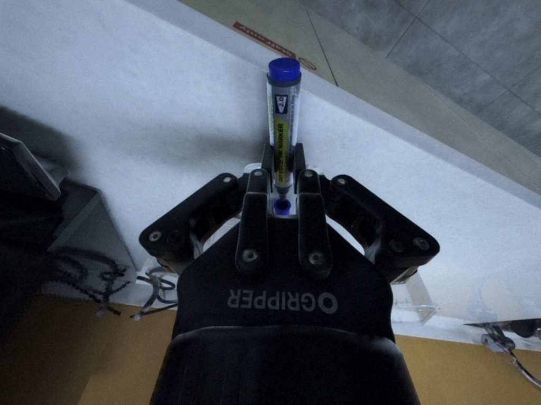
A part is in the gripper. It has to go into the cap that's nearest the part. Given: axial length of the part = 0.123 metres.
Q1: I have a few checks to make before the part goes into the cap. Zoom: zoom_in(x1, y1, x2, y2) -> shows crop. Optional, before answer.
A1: zoom_in(250, 160, 350, 260)
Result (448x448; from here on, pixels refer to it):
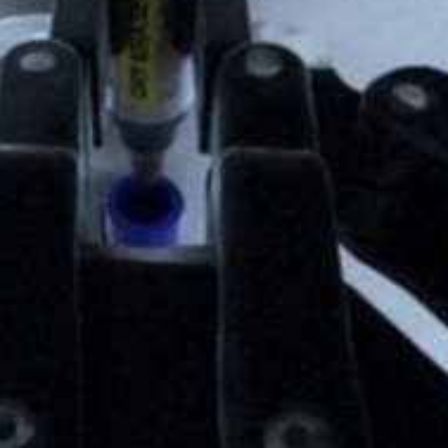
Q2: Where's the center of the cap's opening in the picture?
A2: (144, 201)
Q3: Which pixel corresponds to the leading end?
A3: (146, 186)
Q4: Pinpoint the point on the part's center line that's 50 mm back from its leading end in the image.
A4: (148, 31)
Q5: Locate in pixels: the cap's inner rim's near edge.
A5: (144, 225)
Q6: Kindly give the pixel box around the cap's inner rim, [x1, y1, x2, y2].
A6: [115, 179, 174, 224]
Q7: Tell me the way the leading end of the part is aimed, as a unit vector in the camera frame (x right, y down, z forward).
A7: [0.04, 0.57, 0.82]
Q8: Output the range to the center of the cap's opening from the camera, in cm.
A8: 20.0 cm
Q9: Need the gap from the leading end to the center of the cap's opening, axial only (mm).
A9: 3.6 mm
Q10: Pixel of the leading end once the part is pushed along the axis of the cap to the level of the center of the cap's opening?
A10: (146, 195)
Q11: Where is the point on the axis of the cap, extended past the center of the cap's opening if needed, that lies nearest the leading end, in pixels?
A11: (145, 192)
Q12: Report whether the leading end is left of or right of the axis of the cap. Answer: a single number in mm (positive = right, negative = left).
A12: 0.3
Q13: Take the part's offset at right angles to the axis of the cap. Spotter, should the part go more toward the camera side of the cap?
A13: Yes
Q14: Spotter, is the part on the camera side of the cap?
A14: No
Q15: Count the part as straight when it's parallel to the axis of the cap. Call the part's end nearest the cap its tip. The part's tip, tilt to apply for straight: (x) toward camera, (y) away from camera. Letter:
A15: x
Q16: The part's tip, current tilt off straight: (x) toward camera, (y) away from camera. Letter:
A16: y
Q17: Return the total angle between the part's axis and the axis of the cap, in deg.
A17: 4°
